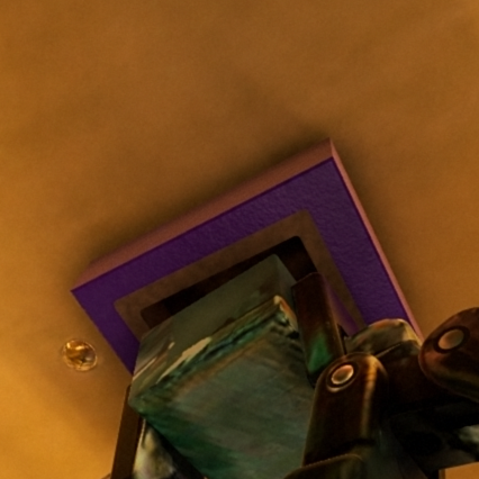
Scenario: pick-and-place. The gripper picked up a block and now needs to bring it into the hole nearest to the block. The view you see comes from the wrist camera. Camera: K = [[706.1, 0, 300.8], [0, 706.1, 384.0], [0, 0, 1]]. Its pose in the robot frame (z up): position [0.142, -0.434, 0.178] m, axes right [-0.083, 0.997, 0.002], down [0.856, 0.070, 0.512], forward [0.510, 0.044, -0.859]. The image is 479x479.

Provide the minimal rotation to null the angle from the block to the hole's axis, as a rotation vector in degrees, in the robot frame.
[5, -5, 0]

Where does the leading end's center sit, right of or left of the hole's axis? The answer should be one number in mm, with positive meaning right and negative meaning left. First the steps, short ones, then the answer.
Leading end at [255, 352], hole at [261, 350]
Gap along the axis ≈ 5.1 mm
Pushed straight in, it lands at [256, 343]
Its miss has a component of 6.4 px left
Scale that way ≈ 3.99 px/mm
Offset = 6.4 / 3.99 = 1.6 mm
Answer: -1.6

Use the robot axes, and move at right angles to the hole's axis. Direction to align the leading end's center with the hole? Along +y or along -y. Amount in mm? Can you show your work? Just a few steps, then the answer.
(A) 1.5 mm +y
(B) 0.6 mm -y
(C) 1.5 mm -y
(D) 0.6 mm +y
Move right ≈ 1.6 mm, along [0.04, 1.00, 0.00]
Move farther from the camera ≈ 2.0 mm, along [1.00, -0.04, 0.00]
y: 1.6 × 1.0 + 2.0 × -0.04 = 1.5 mm
Answer: A

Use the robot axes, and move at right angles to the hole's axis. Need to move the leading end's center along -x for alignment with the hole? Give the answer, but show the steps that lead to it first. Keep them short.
Move right ≈ 1.6 mm, along [0.04, 1.00, 0.00]
Move farther from the camera ≈ 2.0 mm, along [1.00, -0.04, 0.00]
x: 1.6 × 0.04 + 2.0 × 1.0 = 2.1 mm
Answer: no

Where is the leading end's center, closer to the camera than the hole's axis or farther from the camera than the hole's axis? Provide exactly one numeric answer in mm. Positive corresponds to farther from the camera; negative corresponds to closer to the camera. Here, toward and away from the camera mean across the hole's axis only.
-2.0

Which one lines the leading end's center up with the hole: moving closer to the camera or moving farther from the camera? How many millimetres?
2.0 mm farther

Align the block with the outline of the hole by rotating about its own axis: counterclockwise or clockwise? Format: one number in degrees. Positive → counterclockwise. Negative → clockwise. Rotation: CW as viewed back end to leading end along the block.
-6

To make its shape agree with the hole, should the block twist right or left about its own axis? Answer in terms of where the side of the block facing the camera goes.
right

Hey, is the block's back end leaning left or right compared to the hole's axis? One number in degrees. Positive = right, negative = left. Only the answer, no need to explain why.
5

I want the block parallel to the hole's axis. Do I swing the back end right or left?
left

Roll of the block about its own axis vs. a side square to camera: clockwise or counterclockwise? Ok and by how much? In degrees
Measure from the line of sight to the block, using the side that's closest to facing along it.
32° counterclockwise

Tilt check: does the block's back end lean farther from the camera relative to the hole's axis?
yes

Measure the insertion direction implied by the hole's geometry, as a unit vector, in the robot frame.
[0.00, 0.00, -1.00]
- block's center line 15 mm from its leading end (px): [257, 388]
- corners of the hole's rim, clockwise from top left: [138, 311], [297, 233], [378, 387], [232, 449]
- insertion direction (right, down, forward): [0.00, -0.51, 0.86]
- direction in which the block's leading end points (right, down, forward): [-0.09, -0.58, 0.81]
